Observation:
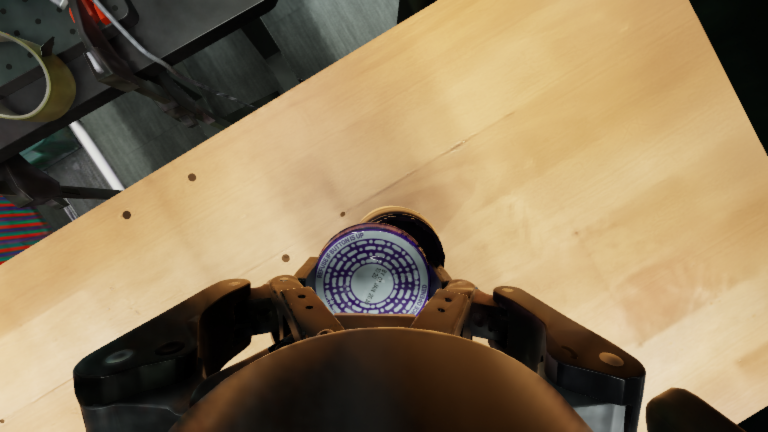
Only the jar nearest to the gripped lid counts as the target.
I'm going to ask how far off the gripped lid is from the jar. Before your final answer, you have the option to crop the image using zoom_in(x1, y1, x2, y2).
zoom_in(270, 160, 490, 380)
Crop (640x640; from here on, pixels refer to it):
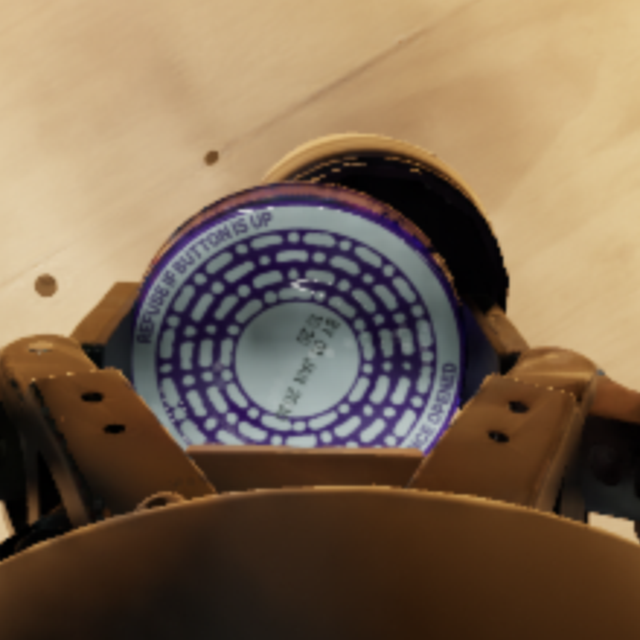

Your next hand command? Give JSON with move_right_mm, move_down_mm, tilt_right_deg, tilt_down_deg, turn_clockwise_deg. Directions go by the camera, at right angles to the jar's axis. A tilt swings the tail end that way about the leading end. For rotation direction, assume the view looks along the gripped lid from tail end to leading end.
{"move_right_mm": 16.2, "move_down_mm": -5.8, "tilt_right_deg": -1, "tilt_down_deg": -10, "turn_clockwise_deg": 0}

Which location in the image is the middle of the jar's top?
(373, 301)

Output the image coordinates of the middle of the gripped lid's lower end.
(297, 342)

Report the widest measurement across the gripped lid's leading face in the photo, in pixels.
333 px

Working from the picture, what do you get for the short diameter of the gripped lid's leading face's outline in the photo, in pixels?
308 px

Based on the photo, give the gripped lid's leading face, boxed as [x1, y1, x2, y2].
[131, 181, 462, 489]

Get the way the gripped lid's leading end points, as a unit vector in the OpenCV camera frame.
[-0.04, -0.21, 0.98]

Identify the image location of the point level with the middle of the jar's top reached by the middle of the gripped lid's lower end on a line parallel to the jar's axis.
(298, 328)

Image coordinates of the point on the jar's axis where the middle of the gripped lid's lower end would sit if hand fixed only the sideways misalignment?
(377, 313)

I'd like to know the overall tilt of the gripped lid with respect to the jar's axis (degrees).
10°
